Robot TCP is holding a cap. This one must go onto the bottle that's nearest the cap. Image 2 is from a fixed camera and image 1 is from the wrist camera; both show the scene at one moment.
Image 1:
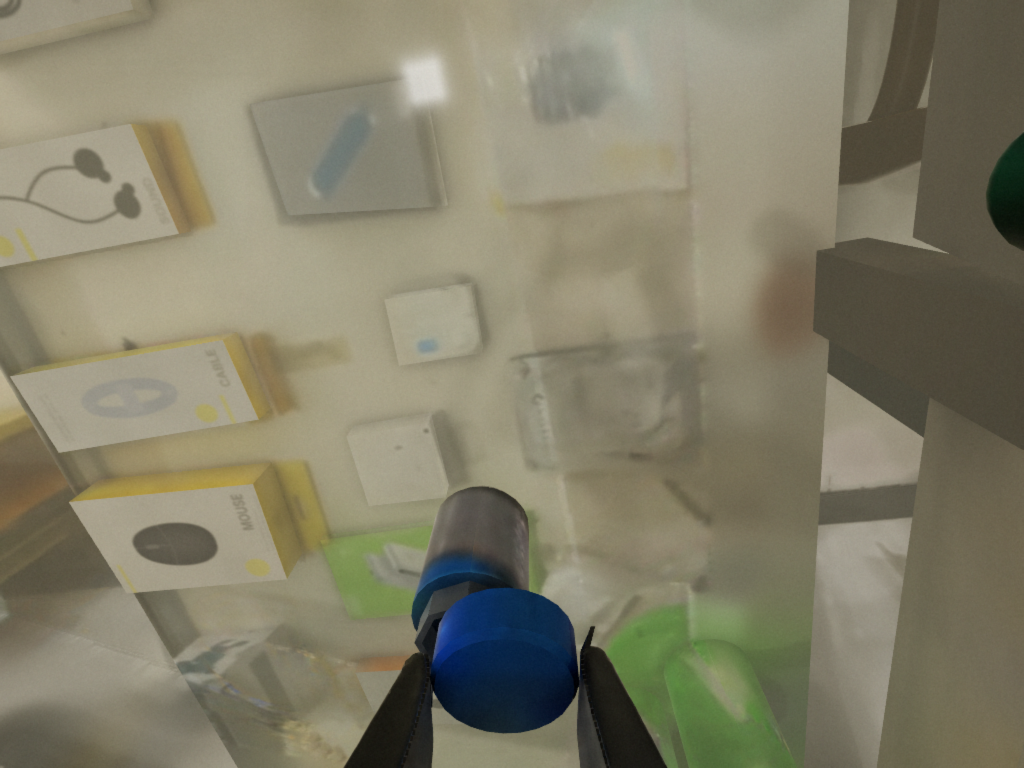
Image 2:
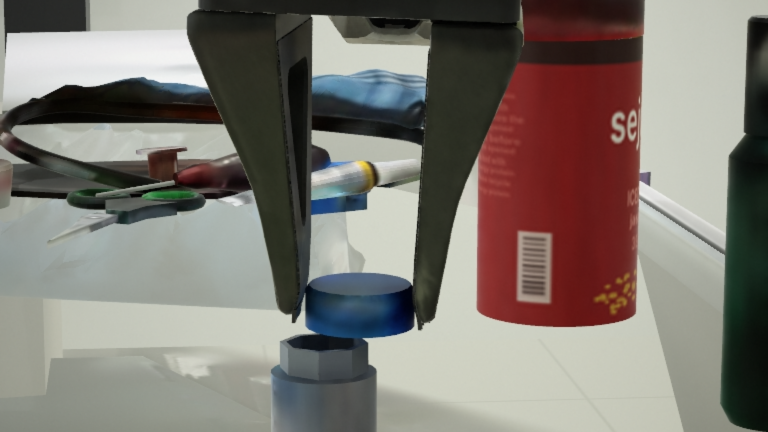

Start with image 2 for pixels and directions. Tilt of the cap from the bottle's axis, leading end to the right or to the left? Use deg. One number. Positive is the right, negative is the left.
0
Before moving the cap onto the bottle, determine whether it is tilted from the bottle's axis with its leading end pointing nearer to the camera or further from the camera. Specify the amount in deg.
1° further
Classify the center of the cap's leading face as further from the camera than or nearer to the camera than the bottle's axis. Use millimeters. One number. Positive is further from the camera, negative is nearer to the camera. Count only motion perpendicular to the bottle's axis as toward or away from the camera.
5
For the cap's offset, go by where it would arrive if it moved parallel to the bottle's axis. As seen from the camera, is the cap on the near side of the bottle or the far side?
far
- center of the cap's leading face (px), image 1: (506, 639)
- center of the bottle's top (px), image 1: (466, 645)
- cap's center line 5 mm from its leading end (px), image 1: (505, 663)
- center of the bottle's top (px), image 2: (323, 341)
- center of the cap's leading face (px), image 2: (359, 324)
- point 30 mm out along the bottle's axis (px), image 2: (323, 215)
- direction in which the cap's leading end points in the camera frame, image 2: [-0.01, 0.98, 0.19]
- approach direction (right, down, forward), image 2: [0.00, 0.99, 0.17]
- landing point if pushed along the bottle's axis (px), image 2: (359, 336)
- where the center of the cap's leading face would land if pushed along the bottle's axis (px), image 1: (506, 626)
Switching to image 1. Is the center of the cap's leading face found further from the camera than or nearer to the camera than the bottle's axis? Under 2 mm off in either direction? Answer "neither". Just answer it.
nearer
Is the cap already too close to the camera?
Yes
